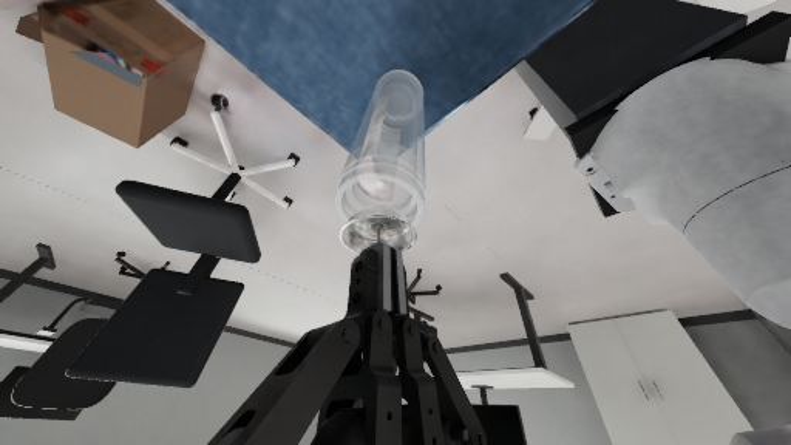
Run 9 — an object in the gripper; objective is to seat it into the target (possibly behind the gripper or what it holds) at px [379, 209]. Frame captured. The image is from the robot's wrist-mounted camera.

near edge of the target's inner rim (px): (383, 180)
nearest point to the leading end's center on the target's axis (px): (377, 222)
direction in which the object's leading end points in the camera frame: [-0.04, -0.81, 0.58]

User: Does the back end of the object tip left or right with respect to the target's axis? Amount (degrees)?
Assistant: right, 6°

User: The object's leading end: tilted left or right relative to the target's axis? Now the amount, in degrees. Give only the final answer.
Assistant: left, 6°
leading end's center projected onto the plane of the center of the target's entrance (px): (380, 206)

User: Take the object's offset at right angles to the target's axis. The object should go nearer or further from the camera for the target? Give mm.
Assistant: Further, 3 mm.

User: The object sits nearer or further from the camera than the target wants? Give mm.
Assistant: Nearer, 3 mm.
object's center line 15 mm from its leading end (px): (378, 239)

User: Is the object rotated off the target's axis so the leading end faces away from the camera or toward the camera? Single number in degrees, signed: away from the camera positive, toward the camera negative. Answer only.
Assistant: -4

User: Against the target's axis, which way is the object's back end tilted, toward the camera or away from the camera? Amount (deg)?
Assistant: away, 4°
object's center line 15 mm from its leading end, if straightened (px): (375, 238)
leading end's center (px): (378, 219)
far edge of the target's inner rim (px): (376, 232)
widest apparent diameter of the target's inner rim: 77 px
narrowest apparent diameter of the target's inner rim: 52 px
